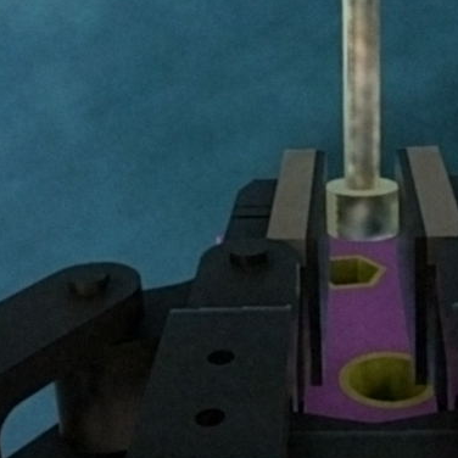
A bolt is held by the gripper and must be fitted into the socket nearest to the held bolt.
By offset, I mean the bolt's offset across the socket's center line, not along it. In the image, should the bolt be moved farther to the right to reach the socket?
Yes
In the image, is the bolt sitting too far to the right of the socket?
No
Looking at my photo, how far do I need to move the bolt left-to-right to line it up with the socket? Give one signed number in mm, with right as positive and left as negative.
+4.5 mm
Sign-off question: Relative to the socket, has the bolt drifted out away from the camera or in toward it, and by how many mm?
In toward the camera, 5.2 mm
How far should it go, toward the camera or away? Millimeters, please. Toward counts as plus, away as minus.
-5.2 mm
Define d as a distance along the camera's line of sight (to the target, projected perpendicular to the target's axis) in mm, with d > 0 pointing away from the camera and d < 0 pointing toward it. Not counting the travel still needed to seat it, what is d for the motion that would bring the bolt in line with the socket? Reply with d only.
5.2
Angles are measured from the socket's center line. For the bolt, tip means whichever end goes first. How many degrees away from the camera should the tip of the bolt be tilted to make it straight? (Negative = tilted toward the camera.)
6°
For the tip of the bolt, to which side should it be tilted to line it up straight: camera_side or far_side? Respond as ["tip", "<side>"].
["tip", "far_side"]
